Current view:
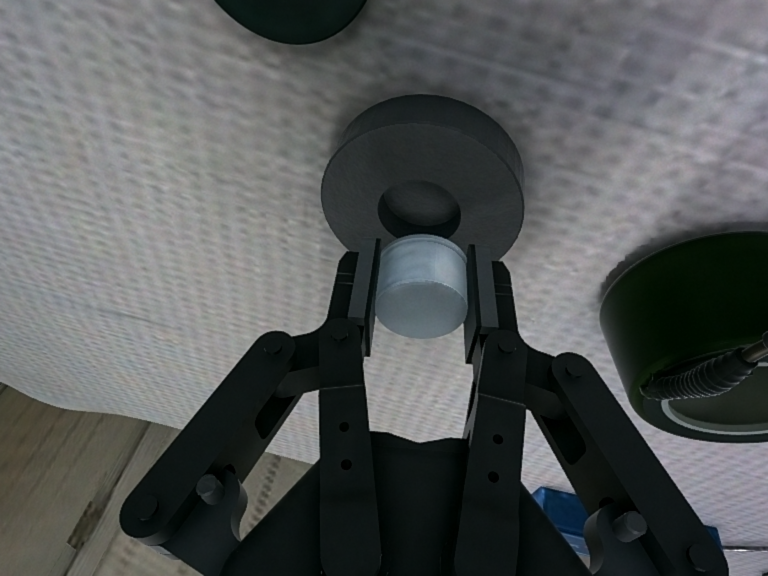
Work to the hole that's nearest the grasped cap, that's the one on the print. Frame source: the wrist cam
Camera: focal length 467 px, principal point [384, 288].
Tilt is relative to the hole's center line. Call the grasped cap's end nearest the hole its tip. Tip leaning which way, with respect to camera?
Away from the camera.

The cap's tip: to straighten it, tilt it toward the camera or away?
Toward, by 2.1°.

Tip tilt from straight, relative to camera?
2.1° away from the camera.

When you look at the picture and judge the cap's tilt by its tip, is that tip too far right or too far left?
The tip is too far left.

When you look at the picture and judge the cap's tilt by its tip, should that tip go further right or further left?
The tip should go further right.

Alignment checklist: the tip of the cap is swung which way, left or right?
left

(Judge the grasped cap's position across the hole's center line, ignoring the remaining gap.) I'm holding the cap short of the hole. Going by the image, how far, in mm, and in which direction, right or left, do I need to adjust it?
6 mm, left

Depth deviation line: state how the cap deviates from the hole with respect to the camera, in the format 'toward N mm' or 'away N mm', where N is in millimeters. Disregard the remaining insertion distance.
toward 1 mm

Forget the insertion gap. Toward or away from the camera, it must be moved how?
Away from the camera
